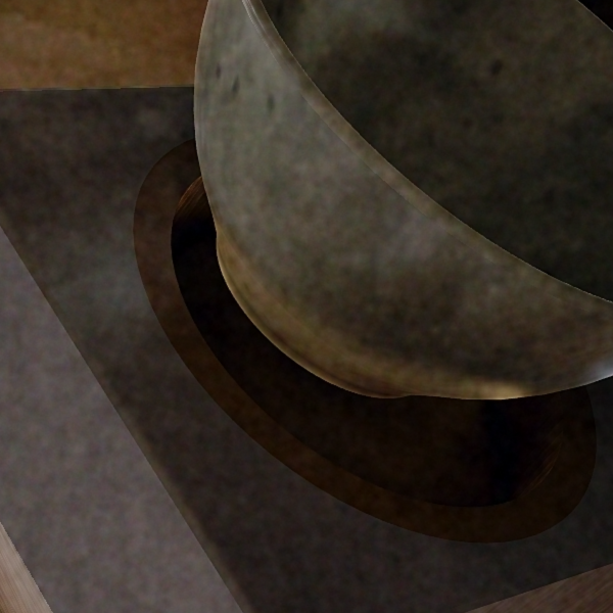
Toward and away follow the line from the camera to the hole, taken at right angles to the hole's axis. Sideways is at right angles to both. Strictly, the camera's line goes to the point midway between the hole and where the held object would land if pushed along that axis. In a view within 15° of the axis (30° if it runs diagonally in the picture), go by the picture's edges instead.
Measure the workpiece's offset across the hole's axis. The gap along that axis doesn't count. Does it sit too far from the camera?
No.
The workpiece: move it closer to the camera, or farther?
Farther
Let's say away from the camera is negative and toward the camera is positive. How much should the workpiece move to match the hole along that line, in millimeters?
-6 mm
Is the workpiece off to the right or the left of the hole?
It's off to the left.
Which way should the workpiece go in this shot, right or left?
It should go right.
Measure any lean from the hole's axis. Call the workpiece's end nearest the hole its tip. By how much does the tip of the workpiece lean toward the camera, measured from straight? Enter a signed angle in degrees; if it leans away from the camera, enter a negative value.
3°
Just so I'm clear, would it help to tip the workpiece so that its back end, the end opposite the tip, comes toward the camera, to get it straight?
Yes
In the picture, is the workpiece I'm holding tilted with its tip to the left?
Yes
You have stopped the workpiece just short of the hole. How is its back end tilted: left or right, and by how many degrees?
Right, 2°
